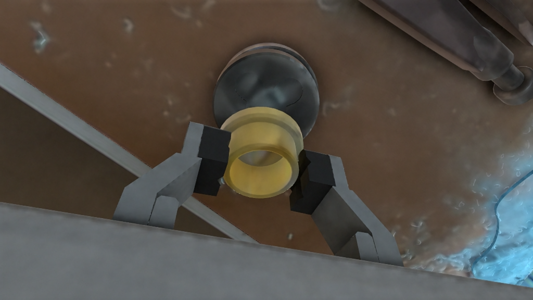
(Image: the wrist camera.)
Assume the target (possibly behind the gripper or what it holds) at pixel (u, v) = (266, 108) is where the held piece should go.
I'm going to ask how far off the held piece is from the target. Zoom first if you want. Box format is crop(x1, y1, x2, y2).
crop(180, 20, 390, 230)
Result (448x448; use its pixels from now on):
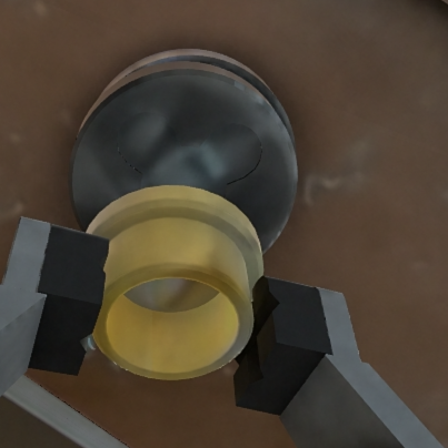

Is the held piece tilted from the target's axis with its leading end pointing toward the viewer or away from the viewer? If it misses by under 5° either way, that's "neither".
toward

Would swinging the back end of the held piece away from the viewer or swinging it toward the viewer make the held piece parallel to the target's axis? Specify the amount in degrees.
toward, 12°

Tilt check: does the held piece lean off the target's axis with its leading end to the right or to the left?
right

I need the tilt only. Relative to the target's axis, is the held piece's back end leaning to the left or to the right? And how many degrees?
left, 2°

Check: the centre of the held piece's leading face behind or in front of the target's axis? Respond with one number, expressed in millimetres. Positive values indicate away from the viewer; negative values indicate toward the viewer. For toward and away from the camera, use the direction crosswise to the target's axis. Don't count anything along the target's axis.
5.2

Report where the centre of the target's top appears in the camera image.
[183, 188]

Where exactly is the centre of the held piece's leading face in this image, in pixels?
[170, 261]

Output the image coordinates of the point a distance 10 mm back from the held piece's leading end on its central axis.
[171, 297]

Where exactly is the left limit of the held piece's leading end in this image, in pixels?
[81, 269]

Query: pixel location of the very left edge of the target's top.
[68, 199]

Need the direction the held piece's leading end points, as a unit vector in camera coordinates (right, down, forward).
[-0.03, -0.64, 0.77]

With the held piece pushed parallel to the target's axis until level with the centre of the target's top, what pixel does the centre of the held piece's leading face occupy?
[167, 212]

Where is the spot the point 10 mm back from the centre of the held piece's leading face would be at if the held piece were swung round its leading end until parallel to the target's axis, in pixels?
[172, 287]

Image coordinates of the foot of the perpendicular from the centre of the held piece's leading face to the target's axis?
[190, 234]
